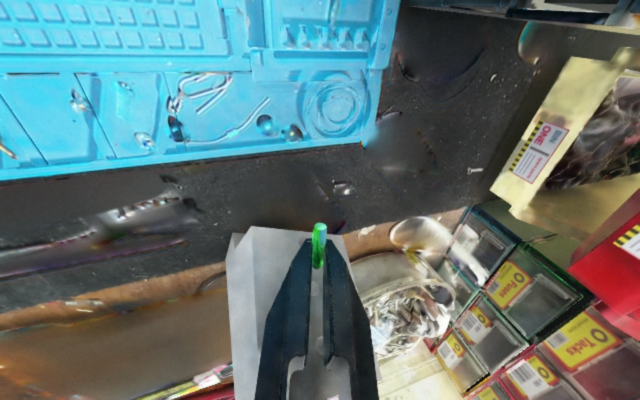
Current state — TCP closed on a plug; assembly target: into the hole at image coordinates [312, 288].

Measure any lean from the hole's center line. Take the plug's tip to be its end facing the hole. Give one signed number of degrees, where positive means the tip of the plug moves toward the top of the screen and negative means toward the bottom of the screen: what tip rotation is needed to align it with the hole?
30

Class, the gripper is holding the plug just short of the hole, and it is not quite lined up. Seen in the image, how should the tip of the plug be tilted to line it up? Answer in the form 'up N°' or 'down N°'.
up 30°

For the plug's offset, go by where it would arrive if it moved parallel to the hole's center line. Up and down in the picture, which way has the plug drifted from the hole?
Up

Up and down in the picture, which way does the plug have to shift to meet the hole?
Down

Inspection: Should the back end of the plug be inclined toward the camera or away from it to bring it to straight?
The back end should be inclined 8° away from the camera.

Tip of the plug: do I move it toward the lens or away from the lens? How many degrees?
Toward the lens, 8°

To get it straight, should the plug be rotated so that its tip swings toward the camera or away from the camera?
Toward the camera

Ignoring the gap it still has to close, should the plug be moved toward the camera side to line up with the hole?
No

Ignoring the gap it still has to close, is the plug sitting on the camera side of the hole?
Yes
